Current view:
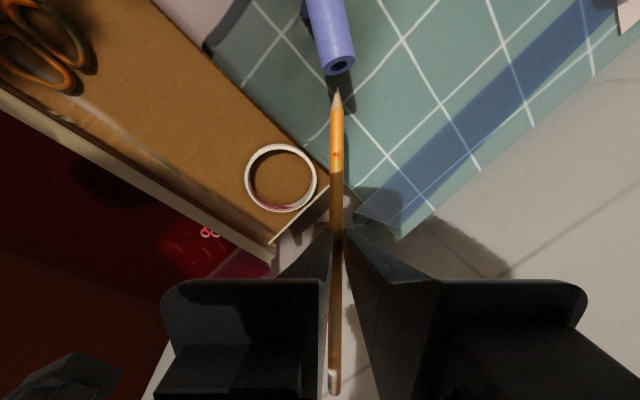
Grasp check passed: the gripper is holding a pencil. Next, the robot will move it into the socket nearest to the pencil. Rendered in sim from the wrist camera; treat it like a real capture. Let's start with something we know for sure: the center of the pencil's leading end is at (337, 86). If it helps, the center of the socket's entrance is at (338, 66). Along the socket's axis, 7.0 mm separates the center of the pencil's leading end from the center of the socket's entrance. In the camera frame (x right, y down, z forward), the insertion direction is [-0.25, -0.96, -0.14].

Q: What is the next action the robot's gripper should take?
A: Tilt the pencil's back end 13° right and 11° away from the camera, pivoting on its leading end. Move the pencil 3.0 mm right and 5.2 mm towards the camera. Then slide it straight in.
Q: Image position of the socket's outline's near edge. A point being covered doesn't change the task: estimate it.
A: (338, 62)
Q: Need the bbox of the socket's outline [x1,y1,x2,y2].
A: [330, 61, 347, 71]
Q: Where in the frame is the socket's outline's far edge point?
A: (339, 70)
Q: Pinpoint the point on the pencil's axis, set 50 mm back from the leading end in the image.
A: (336, 178)
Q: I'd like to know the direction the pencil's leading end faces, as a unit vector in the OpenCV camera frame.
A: [0.01, -1.00, -0.01]
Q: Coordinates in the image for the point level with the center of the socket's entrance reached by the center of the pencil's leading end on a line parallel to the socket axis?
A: (334, 72)
